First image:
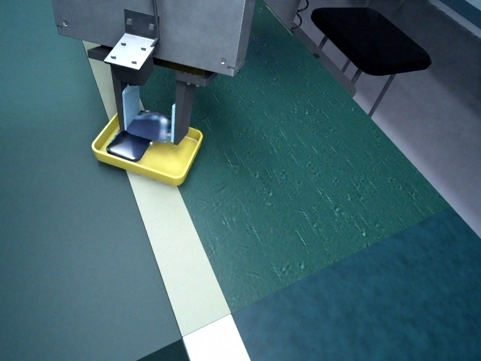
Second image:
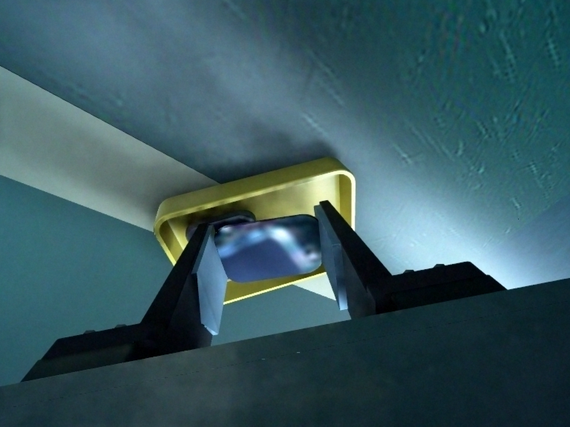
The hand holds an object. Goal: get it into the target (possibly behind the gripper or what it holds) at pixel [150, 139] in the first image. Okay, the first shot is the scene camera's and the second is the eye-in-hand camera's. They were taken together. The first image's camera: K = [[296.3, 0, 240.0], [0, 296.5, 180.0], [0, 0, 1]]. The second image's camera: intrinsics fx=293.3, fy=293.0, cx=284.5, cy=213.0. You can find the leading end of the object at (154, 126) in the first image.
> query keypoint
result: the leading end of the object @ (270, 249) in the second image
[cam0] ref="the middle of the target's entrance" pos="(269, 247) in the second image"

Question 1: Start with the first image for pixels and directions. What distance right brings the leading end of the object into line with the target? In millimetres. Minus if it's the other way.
-4.2
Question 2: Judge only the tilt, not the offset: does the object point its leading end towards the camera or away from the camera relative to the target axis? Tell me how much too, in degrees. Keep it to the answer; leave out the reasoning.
3.8 degrees towards
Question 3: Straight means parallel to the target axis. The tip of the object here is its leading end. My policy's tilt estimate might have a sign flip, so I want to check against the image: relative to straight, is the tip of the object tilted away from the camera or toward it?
The tip is tilted toward the camera.
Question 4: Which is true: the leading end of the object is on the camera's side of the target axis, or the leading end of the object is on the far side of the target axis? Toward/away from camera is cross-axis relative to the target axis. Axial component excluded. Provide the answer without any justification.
far side
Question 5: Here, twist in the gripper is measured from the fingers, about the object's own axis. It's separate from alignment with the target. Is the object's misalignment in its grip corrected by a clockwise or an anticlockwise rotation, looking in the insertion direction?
Anticlockwise
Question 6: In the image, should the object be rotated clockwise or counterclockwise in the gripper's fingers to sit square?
counterclockwise
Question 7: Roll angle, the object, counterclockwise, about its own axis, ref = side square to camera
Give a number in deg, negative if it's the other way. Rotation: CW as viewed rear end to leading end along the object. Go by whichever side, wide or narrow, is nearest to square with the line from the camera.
-33.0
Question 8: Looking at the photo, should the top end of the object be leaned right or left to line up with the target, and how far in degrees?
Right, 6.8°
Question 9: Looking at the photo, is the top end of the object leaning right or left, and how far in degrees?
Left, 6.8°
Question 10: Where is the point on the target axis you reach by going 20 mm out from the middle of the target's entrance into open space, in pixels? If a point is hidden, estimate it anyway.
(150, 125)
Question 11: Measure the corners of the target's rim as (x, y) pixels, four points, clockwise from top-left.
(124, 105), (202, 132), (180, 178), (90, 148)
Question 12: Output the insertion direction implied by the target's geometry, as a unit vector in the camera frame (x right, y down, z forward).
[-0.22, 0.57, 0.79]
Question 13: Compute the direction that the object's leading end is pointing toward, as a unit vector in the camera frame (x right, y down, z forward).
[-0.09, 0.62, 0.78]
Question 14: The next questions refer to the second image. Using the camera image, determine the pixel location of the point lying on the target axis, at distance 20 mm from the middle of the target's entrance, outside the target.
(277, 277)
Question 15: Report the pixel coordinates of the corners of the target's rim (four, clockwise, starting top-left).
(152, 222), (351, 169), (351, 264), (203, 308)
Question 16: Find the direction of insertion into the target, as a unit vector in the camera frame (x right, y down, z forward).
[-0.24, -0.60, 0.76]
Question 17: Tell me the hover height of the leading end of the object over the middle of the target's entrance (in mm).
10.5
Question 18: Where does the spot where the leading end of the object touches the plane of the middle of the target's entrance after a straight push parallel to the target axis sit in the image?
(266, 234)
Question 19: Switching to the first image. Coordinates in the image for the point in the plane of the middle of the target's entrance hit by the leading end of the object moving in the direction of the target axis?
(154, 134)
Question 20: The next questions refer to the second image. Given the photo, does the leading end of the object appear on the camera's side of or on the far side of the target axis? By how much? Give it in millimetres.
9.1 mm to the camera's side
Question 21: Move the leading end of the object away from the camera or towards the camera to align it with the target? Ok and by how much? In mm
9.1 mm away
